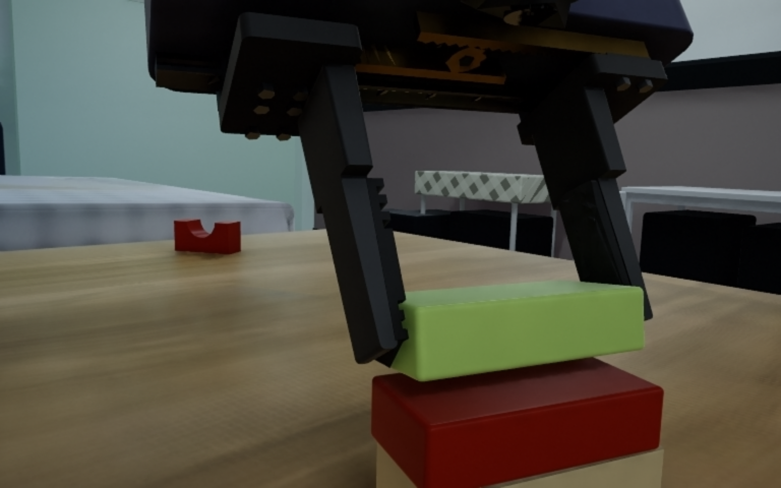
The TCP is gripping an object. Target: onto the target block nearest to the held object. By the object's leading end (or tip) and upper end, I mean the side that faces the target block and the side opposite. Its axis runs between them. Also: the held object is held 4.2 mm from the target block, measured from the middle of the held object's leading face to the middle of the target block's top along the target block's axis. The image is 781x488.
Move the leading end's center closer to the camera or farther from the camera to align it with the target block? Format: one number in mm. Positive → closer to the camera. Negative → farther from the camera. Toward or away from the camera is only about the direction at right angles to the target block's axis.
6.1
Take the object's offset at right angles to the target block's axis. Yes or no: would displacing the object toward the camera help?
Yes
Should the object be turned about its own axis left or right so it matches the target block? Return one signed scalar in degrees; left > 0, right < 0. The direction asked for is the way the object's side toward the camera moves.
1
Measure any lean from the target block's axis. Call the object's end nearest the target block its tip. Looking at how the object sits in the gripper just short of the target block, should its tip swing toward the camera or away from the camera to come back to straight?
Its tip should swing 6° away from the camera.
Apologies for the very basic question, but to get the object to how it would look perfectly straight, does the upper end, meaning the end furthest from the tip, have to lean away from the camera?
No
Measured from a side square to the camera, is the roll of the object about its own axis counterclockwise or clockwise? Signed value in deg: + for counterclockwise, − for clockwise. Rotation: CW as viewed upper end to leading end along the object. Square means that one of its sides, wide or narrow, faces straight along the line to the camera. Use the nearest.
34
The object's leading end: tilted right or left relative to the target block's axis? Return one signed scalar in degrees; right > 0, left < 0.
4
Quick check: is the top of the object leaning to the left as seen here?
Yes.
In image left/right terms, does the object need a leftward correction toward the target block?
No
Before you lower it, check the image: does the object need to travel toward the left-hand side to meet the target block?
No
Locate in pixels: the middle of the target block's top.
(516, 380)
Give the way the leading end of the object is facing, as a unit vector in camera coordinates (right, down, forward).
[0.03, 1.00, 0.02]
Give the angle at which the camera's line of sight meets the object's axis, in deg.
78 degrees
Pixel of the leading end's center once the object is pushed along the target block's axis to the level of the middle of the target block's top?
(502, 370)
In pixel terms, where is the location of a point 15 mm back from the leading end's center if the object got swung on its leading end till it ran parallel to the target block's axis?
(506, 292)
